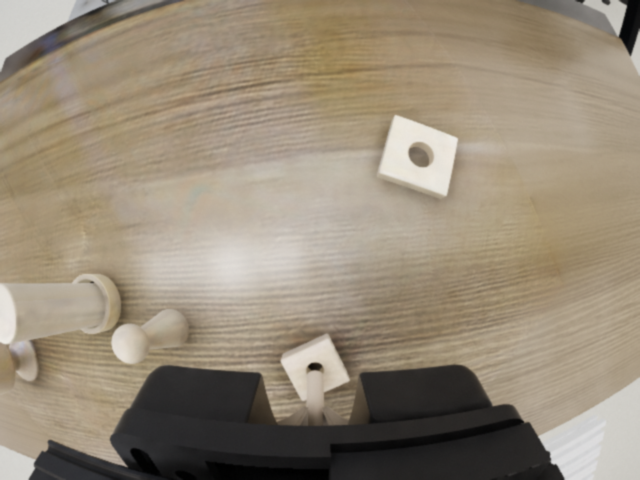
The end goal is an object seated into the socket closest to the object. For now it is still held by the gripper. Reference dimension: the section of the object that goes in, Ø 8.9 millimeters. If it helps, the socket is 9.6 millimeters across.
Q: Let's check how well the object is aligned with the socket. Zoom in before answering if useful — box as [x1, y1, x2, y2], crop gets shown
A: [260, 330, 360, 430]
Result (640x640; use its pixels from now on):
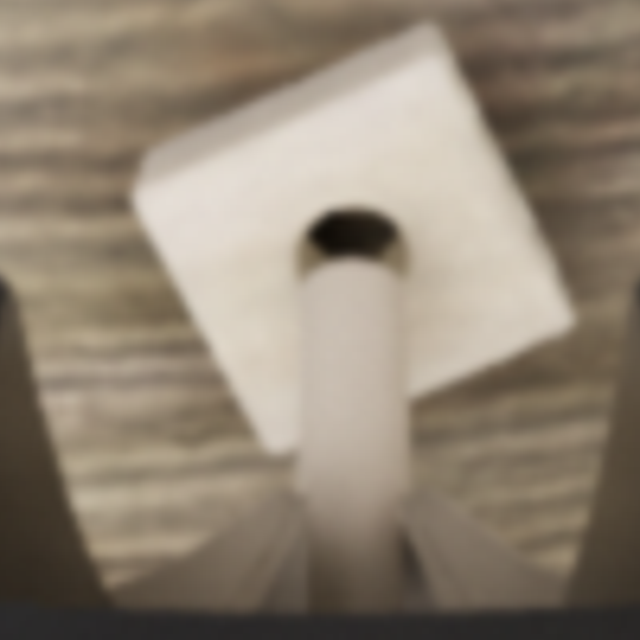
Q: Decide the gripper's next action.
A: Tilt the object's rear end 33° toward the viewer, pivoting on its leading end. Then push it straight in.
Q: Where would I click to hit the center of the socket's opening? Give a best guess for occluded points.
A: (353, 261)
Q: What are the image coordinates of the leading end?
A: (353, 287)
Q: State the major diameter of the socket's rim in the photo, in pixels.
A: 112 px
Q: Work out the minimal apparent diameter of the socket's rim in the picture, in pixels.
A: 102 px
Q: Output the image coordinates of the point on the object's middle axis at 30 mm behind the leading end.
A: (351, 588)
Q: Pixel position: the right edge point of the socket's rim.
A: (410, 259)
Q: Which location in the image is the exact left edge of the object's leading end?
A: (301, 287)
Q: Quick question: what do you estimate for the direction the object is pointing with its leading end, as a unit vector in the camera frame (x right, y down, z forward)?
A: [0.00, -0.46, 0.89]
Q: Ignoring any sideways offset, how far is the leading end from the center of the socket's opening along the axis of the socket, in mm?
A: 6 mm
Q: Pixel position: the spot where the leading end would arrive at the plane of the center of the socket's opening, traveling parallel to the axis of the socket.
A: (352, 265)
